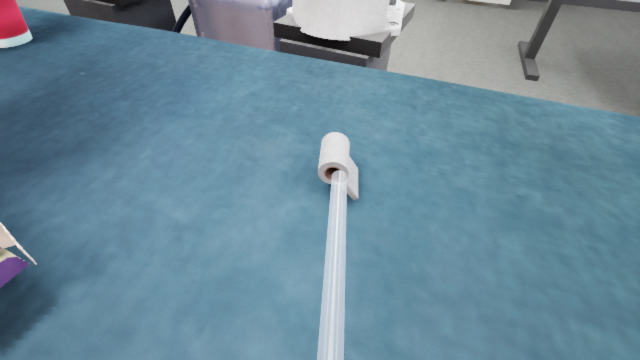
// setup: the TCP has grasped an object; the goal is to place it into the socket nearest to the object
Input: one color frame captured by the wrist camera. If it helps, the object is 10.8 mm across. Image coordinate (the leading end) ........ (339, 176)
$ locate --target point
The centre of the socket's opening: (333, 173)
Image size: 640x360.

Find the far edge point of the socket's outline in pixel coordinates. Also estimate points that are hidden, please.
(332, 179)

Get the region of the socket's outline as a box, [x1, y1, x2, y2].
[325, 167, 341, 179]

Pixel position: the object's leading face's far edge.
(339, 182)

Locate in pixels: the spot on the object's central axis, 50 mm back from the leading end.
(336, 228)

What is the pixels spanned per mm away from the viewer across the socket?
1.0

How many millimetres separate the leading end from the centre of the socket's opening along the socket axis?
2 mm

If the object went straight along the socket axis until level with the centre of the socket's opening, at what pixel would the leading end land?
(339, 174)

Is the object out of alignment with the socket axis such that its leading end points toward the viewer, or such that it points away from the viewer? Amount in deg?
Away, 6°
